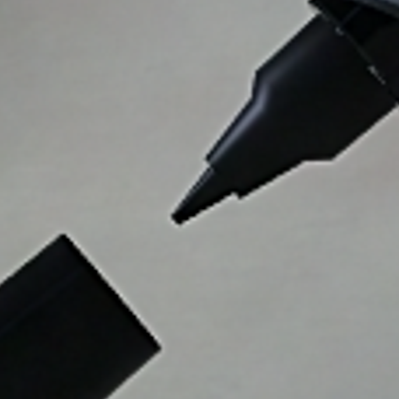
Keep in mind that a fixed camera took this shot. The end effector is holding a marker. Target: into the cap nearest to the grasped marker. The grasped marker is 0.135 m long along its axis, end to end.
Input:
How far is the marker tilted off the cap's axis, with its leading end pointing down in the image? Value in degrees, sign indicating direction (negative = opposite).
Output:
1
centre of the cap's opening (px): (113, 290)
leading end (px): (174, 221)
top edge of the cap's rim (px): (70, 240)
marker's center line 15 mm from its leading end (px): (293, 115)
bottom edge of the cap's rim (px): (155, 340)
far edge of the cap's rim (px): (112, 291)
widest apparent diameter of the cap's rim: 128 px
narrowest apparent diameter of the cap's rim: 2 px
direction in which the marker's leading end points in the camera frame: [-0.75, 0.66, 0.06]
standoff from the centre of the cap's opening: 8.7 mm
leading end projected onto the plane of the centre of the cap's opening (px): (104, 280)
